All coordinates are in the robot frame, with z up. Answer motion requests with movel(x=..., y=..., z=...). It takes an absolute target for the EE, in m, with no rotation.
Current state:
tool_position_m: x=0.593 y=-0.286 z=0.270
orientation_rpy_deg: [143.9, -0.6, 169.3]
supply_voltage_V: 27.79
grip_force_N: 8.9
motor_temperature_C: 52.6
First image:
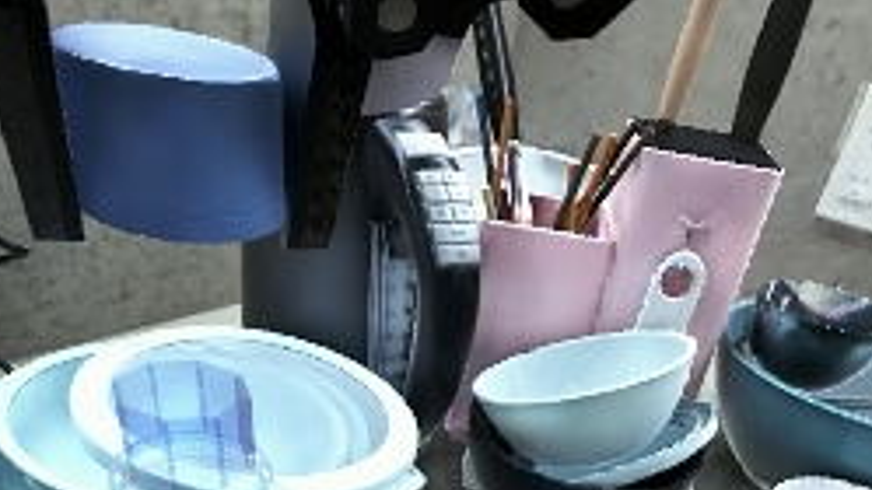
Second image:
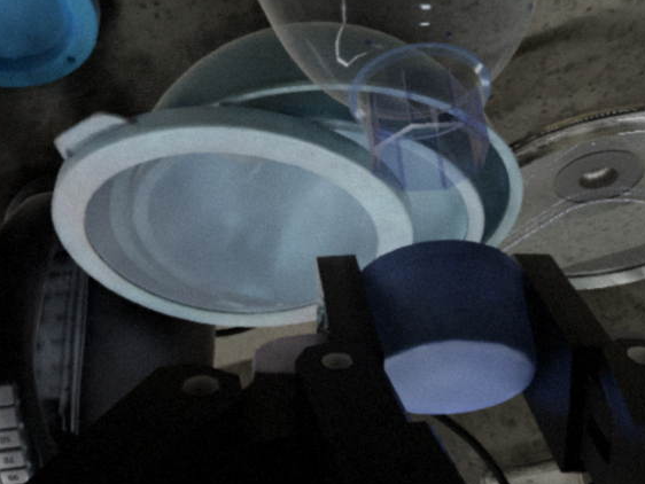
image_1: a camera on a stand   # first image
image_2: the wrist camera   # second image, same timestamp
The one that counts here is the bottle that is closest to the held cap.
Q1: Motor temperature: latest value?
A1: 52.6 C
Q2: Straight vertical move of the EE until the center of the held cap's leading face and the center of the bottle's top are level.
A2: movel(x=0.593, y=-0.286, z=0.239)
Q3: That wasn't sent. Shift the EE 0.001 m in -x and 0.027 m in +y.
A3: movel(x=0.592, y=-0.259, z=0.270)
